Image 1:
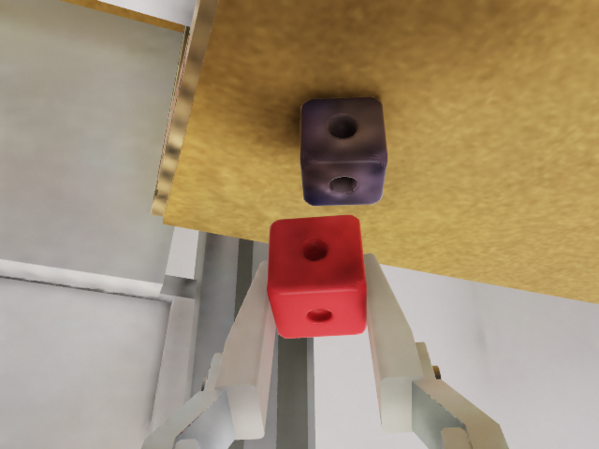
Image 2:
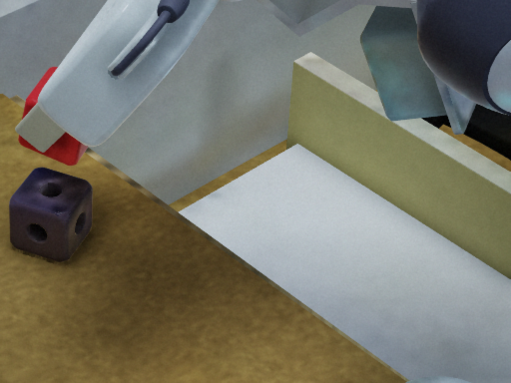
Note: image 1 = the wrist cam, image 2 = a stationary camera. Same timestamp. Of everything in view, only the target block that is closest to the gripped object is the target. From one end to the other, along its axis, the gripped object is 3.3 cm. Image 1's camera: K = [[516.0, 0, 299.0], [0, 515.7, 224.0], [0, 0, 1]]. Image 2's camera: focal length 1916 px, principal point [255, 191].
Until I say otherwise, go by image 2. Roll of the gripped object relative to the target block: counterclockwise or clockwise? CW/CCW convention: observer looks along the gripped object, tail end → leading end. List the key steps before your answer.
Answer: Across its leading end, its midline runs from [29, 127] to [85, 151]
Matched to the target block, that would run from [30, 126] to [85, 152]
So it's rolled about 2° counterclockwise
Answer: counterclockwise
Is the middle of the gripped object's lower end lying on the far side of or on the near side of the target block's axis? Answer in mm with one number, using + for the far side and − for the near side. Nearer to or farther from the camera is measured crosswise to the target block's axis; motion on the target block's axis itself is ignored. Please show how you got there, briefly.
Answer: Image 2: leading end at [57, 139], target block at [50, 189]
Image 1: leading end at [317, 242], target block at [343, 186]
Let g be the gap along the axis, d the offset away from image 2's camera, and s the offset to the right in image 2
s ≈ 3.6 mm
In image 2 it looks 26.2 mm out along the axis: 0.77 g + 0.63 d = 26.2
In image 1 it looks -11.4 mm across the axis (right is positive): -0.91 d - 0.41 s = -11.4
Solving: g = 25.1 mm, d = 10.9 mm
Answer: 10.9
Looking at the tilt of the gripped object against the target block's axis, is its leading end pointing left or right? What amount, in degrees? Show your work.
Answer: Leading end at [57, 139]
10 mm back along its center line: [60, 125]
If it were straight, that would be at [57, 124]
The difference has a component of 3.0 px right
At about 1.94 px/mm, that's 3.0 / 1.94 = 1.5 mm
Its tail end leans asin(1.5 / 10) = 9° that way, so its leading end points left
Answer: left, 9°
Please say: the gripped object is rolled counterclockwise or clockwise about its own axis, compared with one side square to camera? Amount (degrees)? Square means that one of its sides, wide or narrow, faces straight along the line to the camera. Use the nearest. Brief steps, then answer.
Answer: Across its leading end, its midline runs from [29, 127] to [85, 151]
Square to the camera, that would run from [26, 132] to [88, 145]
So it's rolled about 16° clockwise
Answer: clockwise, 16°
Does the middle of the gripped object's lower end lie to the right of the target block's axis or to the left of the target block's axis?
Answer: right
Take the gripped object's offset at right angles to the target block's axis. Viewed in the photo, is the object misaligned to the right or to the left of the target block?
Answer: Right
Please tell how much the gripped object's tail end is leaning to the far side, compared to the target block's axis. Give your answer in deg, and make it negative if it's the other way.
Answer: -6
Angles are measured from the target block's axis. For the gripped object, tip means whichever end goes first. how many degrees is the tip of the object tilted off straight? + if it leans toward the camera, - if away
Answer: -6°
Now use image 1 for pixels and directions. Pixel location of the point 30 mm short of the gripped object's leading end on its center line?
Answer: [319, 308]
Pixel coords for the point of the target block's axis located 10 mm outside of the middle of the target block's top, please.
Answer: [344, 206]
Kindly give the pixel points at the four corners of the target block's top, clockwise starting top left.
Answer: [301, 163], [387, 160], [380, 206], [305, 208]
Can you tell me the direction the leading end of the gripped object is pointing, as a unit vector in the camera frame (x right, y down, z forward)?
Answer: [0.00, -0.76, 0.65]
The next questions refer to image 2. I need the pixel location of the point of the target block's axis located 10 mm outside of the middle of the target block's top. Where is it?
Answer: [50, 174]
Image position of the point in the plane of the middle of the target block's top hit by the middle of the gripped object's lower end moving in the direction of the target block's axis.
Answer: [57, 176]
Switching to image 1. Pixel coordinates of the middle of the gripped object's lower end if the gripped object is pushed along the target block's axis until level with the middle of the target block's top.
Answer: [316, 189]
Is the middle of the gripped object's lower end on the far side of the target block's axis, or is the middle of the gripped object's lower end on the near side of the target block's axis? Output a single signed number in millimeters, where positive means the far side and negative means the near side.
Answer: 1.5
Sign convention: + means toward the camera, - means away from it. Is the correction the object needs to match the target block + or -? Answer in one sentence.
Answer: The correction is +.
